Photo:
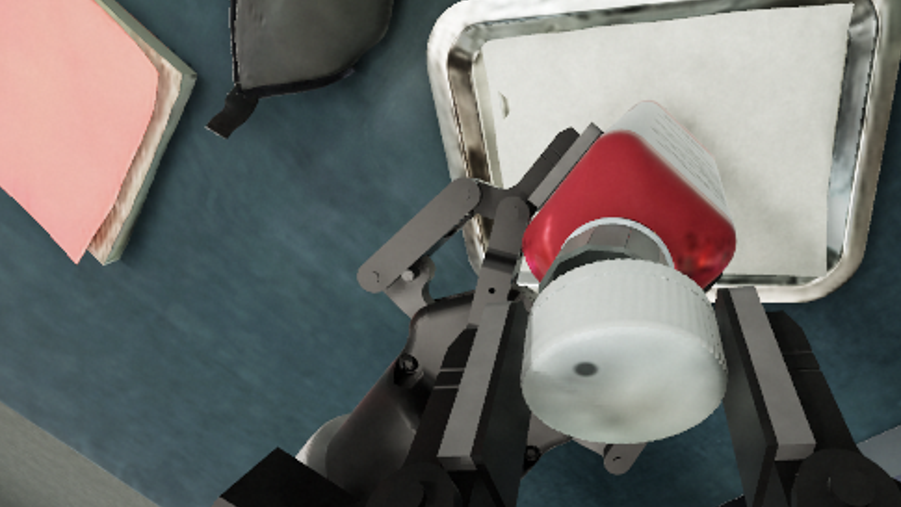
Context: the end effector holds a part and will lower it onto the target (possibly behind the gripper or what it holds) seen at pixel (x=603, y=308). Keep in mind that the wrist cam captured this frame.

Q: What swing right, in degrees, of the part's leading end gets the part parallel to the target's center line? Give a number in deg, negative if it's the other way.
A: +13
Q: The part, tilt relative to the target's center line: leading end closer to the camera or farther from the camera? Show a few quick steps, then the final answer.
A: Leading end at [620, 328]
10 mm back along its center line: [622, 364]
If it were straight, that would be at [614, 353]
The difference has a component of 9.8 px farther from the camera
At about 3.99 px/mm, that's 9.8 / 3.99 = 2.5 mm
Its tail end leans asin(2.5 / 10) = 14° that way, so its leading end points closer to the camera
Answer: closer
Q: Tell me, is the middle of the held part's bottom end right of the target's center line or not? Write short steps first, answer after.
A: Leading end at [620, 328], target at [603, 308]
Gap along the axis ≈ 13.8 mm
Pushed straight on, it lands at [628, 299]
Its miss has a component of 21.1 px right
Scale that way ≈ 3.99 px/mm
Offset = 21.1 / 3.99 = 5.3 mm
Answer: yes
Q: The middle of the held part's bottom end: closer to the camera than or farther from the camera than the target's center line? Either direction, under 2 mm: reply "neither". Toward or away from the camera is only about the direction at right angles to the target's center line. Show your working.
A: Leading end at [620, 328], target at [603, 308]
Gap along the axis ≈ 13.8 mm
Pushed straight on, it lands at [628, 299]
Its miss has a component of 16.1 px closer to the camera
Scale that way ≈ 3.47 px/mm
Offset = 16.1 / 3.47 = 4.6 mm
Answer: closer
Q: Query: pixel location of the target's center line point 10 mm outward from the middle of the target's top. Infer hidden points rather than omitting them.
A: [596, 329]
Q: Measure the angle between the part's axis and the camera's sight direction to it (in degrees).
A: 48
